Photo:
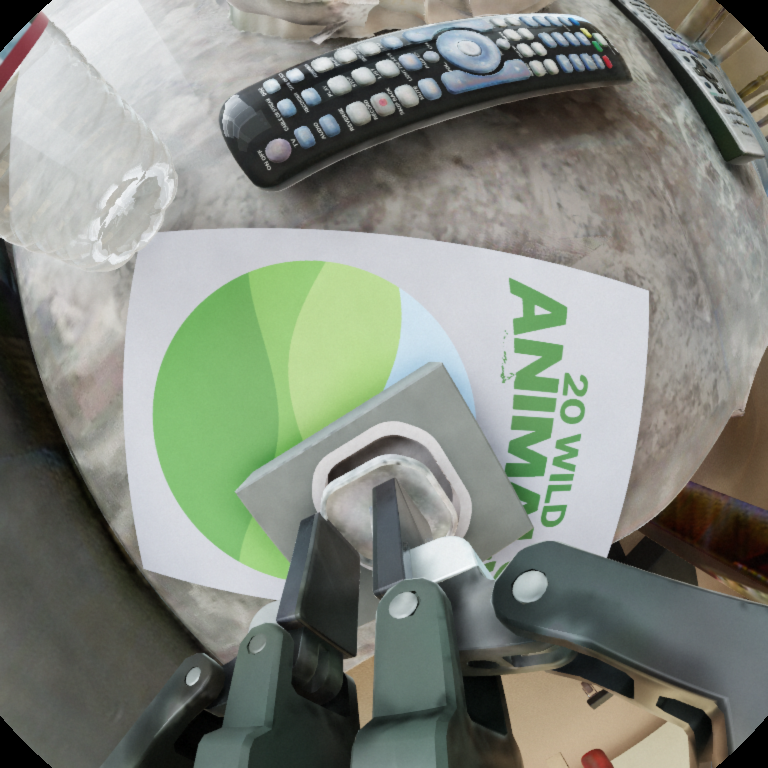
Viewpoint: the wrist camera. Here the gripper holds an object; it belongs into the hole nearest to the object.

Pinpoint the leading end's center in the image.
(390, 514)
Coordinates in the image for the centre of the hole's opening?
(394, 505)
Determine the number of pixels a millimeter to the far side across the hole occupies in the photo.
2.9
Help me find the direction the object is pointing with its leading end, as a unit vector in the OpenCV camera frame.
[-0.09, -0.32, 0.94]
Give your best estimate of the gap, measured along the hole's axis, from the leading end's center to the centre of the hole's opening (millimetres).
7 mm
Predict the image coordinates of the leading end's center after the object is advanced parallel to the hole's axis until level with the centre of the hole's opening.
(388, 504)
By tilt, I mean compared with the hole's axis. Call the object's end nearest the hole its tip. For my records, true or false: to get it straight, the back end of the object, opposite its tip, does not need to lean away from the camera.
True
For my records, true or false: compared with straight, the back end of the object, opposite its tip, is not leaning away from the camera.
False
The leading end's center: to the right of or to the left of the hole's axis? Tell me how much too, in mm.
left, 2 mm
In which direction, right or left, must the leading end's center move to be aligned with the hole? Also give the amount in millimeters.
right, 2 mm
